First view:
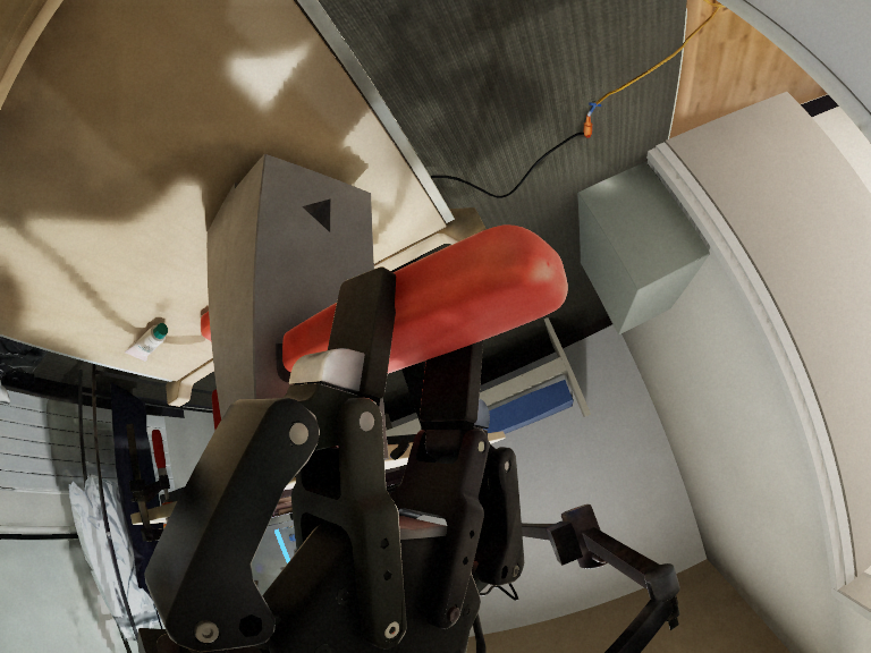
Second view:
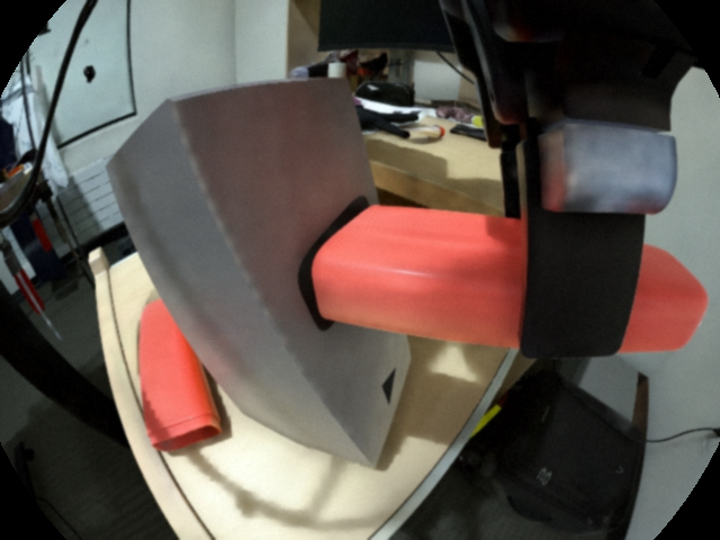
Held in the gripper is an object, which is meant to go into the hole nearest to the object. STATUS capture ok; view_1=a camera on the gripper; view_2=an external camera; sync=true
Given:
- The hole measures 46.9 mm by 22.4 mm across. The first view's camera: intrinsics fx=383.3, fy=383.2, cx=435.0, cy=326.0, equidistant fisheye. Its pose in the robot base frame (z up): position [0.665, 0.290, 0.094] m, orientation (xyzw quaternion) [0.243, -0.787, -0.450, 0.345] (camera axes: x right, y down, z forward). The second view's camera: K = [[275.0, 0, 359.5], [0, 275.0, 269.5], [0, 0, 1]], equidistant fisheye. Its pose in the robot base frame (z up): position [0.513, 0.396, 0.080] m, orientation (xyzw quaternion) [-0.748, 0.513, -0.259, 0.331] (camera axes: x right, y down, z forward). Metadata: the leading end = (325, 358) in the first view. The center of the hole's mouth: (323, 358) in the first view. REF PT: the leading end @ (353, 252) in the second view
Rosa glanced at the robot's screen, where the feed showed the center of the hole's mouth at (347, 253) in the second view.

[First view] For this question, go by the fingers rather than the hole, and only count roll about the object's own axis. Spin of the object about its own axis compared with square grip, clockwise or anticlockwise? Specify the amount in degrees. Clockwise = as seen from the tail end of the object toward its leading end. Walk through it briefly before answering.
Across its leading end, its midline runs from (325, 337) to (326, 380)
Square in the fingers, that would run from (328, 338) to (323, 379)
So it's rolled about 7° anticlockwise
Final answer: Anticlockwise, 7°
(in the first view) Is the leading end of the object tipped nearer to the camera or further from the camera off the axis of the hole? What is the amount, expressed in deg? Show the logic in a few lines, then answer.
If it were straight, the object would be seen about 34° from end-on
It's seen about 37° from end-on
Its tail end leans 37 - 34 = 3° further from the camera, so its leading end points nearer to the camera
Final answer: Nearer, 3°
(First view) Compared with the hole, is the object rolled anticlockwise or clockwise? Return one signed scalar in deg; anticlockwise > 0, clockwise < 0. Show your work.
Across its leading end, its midline runs from (325, 337) to (326, 380)
Matched to the hole, that would run from (323, 337) to (328, 380)
So it's rolled about 8° clockwise
Final answer: -8
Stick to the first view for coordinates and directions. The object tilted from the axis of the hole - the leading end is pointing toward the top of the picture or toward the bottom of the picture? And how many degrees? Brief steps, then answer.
Leading end at (325, 358)
50 mm back along its center line: (406, 323)
If it were straight, that would be at (407, 340)
The difference has a component of 16.6 px toward the top of the picture
At about 2.91 px/mm, that's 16.6 / 2.91 = 5.7 mm
Its tail end leans asin(5.7 / 50) = 7° that way, so its leading end points toward the bottom of the picture
Final answer: Down, 7°
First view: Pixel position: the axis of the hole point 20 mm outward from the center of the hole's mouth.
(350, 352)
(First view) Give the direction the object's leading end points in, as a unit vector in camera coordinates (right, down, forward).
[-0.75, 0.30, 0.58]
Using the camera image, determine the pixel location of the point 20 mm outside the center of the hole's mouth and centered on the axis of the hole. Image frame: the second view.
(416, 252)
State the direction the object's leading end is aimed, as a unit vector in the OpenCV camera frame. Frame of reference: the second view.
[-0.93, -0.12, 0.36]
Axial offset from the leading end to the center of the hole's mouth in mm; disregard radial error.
2.0 mm
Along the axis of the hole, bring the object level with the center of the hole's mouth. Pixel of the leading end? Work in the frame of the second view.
(347, 252)
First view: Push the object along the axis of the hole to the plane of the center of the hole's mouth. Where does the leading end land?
(323, 359)
